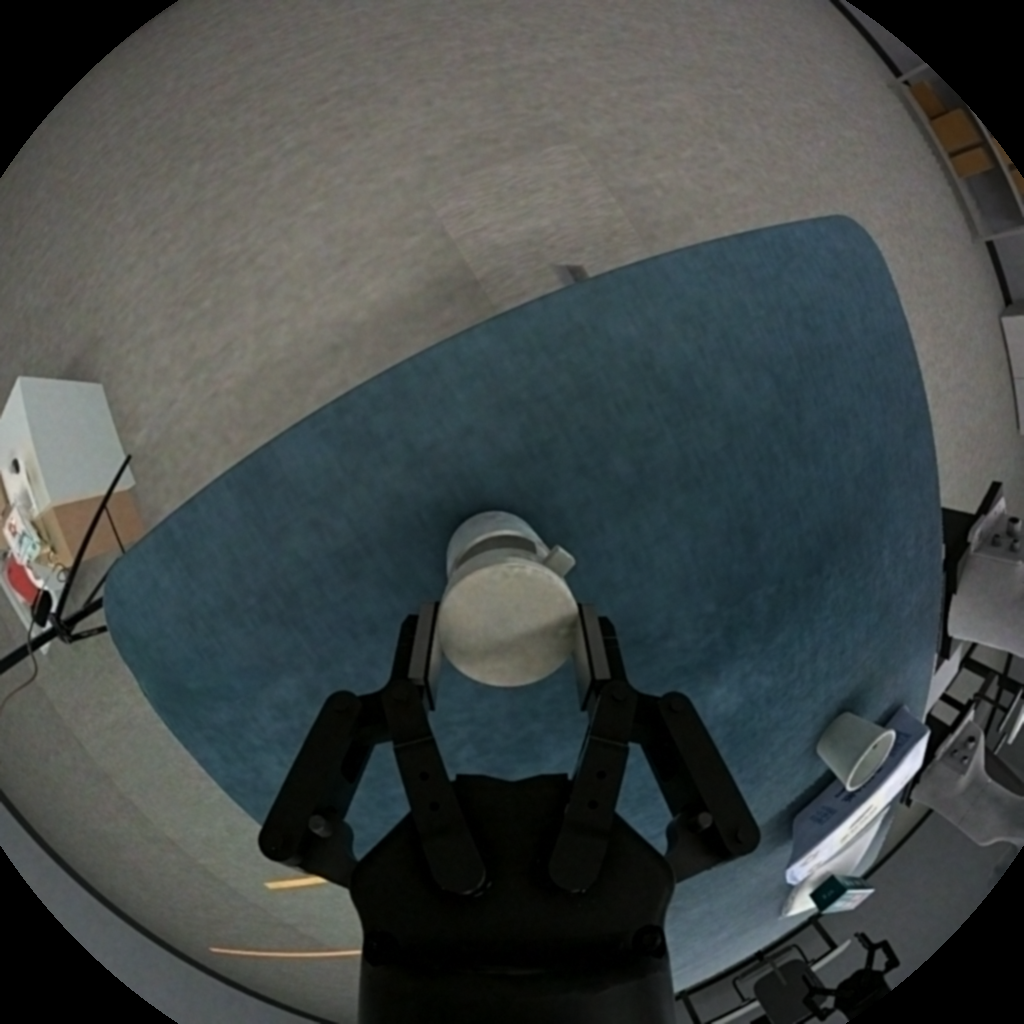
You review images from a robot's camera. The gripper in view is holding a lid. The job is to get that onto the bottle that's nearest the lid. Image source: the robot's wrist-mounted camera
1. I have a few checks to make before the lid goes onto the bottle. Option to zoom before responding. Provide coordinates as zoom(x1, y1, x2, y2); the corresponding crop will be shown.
zoom(360, 490, 570, 700)
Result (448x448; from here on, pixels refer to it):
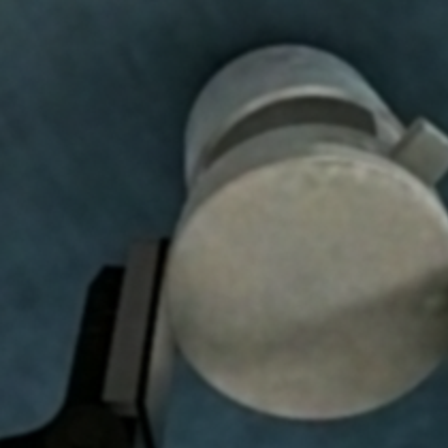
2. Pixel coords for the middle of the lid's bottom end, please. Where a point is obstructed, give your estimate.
[313, 251]
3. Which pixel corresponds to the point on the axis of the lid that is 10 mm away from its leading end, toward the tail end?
[315, 276]
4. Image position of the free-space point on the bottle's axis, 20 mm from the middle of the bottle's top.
[323, 242]
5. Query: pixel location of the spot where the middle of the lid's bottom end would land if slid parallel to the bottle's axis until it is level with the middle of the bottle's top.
[309, 239]
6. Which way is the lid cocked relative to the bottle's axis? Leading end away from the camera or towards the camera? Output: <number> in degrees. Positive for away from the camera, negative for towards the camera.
-2
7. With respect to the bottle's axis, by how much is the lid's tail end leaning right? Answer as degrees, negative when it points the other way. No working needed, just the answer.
-7
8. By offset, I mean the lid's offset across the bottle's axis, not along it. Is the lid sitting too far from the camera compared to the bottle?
Yes
